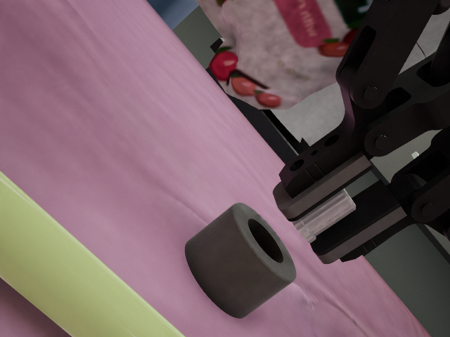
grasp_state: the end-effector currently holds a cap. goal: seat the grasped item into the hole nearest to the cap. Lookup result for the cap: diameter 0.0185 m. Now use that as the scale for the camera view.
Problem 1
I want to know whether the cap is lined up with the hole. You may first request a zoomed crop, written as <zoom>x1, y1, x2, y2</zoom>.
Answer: <zoom>220, 140, 370, 290</zoom>
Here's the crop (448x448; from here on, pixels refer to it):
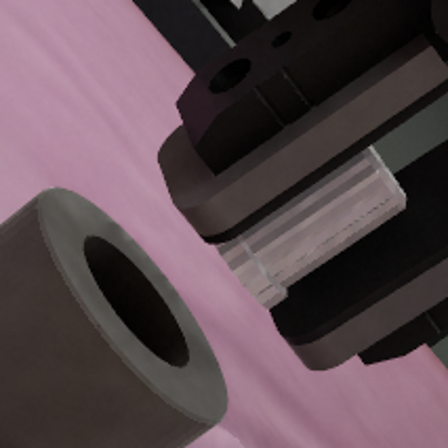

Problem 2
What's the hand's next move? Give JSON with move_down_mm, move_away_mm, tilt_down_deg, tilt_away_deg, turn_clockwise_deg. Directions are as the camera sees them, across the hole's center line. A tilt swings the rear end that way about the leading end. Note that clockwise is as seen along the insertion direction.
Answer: {"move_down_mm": -2.2, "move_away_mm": -3.4, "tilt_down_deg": -3, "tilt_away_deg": -6, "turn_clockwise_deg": 0}
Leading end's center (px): (228, 251)
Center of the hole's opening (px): (136, 300)
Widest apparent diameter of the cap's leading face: 141 px
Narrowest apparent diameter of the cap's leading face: 17 px
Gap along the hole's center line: 13.3 mm
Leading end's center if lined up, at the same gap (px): (213, 241)
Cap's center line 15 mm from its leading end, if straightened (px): (316, 184)
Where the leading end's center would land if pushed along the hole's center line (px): (152, 309)
